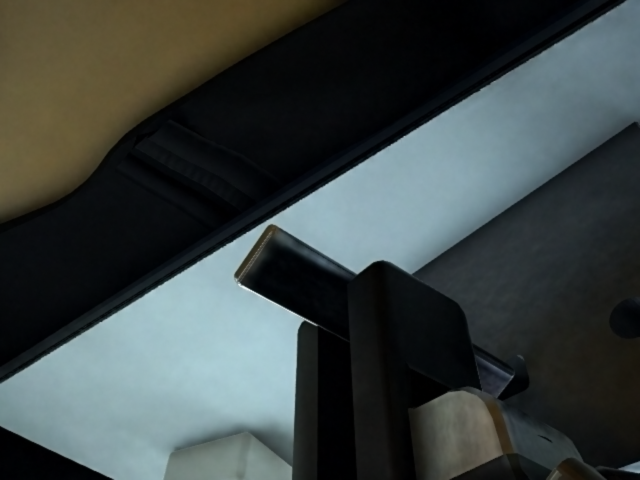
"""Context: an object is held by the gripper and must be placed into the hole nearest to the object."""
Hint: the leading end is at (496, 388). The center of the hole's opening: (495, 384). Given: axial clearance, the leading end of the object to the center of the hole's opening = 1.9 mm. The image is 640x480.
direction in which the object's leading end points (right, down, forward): [0.76, 0.47, 0.44]
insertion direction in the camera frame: [0.76, 0.50, 0.42]
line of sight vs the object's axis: 41.6°
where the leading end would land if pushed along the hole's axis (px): (502, 392)
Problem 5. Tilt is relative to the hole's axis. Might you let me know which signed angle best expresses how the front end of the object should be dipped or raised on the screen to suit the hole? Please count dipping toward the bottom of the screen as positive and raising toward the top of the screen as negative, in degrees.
+1.9°
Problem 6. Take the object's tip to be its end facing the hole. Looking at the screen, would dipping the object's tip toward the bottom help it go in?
Yes
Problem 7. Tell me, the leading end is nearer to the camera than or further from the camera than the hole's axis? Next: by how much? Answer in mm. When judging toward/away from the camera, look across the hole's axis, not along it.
2.5 mm nearer
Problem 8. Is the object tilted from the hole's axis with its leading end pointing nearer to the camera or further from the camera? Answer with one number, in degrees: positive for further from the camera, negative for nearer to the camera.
1.5
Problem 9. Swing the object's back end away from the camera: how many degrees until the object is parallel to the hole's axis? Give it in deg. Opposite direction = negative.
1.5
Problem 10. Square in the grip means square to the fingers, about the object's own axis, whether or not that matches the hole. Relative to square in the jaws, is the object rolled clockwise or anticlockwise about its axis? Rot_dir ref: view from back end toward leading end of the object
anticlockwise
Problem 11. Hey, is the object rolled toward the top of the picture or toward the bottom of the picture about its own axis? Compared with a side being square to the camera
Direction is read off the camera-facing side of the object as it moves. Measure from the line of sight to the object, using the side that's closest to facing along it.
down
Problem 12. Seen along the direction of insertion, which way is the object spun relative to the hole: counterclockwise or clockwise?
It's spun counterclockwise.
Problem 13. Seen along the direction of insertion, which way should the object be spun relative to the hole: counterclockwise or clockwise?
It should be spun clockwise.
